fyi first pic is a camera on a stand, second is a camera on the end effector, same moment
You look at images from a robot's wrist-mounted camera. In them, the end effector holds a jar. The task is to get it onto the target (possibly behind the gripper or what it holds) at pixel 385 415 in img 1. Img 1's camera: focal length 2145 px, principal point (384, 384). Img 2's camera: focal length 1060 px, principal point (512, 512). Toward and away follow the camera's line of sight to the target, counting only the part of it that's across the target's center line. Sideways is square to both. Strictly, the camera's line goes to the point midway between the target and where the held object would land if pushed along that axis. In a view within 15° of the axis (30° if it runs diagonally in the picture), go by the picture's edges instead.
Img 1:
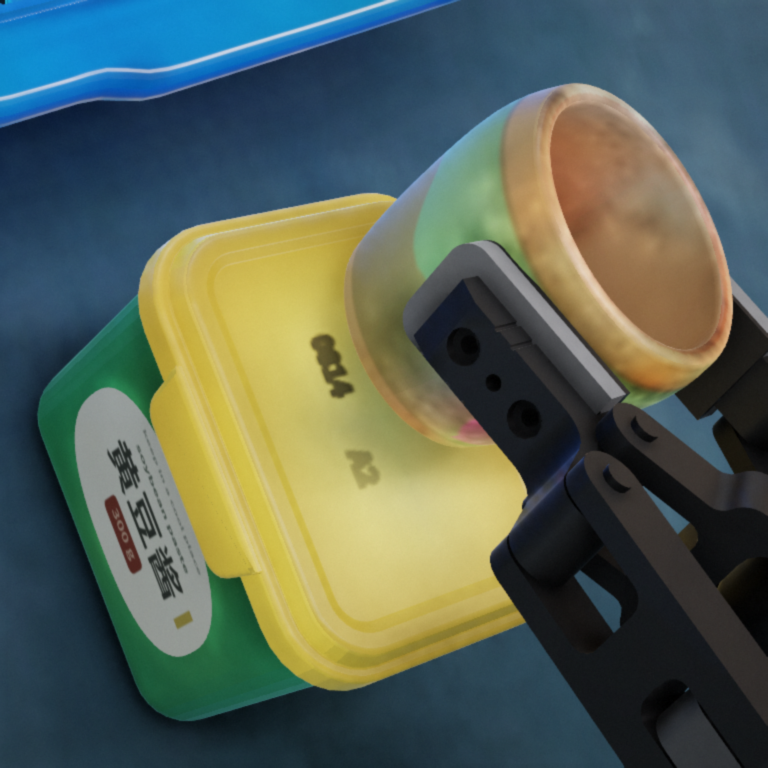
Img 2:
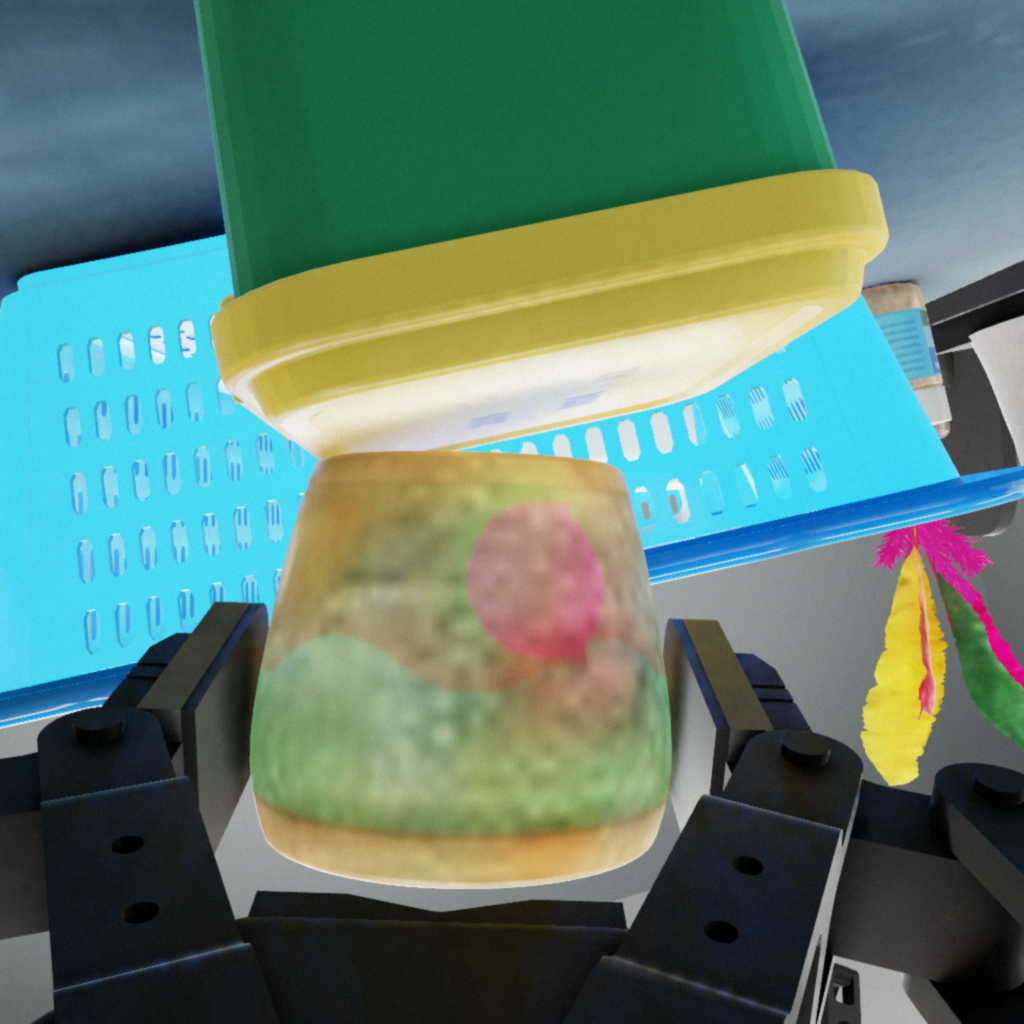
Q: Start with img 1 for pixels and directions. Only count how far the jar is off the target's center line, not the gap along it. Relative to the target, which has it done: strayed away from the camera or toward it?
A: away
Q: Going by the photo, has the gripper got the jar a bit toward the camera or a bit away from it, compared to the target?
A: A bit away from the camera, 13.2 mm.
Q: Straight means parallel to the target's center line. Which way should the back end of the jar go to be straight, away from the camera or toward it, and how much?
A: Toward the camera, 14 degrees.
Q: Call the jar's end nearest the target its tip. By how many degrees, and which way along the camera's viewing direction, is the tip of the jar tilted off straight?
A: 14° toward the camera
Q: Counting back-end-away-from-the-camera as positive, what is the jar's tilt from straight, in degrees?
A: 14 degrees
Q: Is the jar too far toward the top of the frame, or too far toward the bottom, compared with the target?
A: Too far toward the top
